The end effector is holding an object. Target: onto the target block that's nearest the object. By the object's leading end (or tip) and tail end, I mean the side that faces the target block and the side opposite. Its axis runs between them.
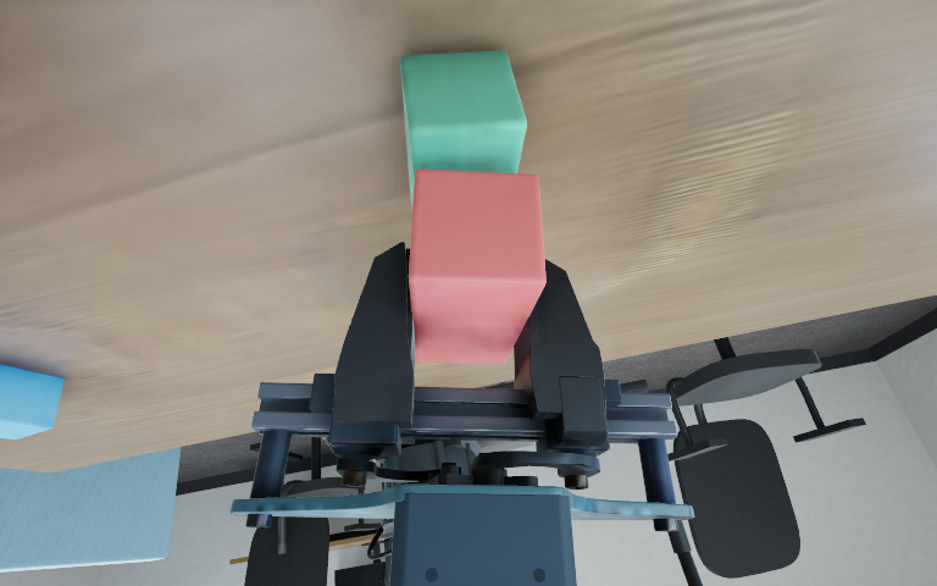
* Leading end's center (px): (468, 236)
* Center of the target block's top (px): (464, 204)
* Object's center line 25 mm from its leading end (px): (468, 316)
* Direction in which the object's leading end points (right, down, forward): [0.00, -0.91, 0.41]
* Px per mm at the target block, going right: 3.3
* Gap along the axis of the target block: 11.9 mm
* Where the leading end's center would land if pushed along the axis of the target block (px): (462, 204)
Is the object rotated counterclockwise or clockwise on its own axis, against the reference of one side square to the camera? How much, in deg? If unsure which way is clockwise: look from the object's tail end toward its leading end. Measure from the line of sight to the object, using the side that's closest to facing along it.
Clockwise, 4°
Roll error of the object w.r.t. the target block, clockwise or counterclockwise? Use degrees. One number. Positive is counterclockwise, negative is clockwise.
-1
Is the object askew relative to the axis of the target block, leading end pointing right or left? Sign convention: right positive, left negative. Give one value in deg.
+9
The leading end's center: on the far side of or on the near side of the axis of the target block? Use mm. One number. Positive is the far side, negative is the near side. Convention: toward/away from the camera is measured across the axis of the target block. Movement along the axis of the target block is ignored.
-0.6
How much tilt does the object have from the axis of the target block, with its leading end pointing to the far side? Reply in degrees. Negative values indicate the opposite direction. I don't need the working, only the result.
-2
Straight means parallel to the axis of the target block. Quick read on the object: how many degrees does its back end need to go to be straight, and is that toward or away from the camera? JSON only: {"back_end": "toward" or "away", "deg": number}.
{"back_end": "toward", "deg": 2}
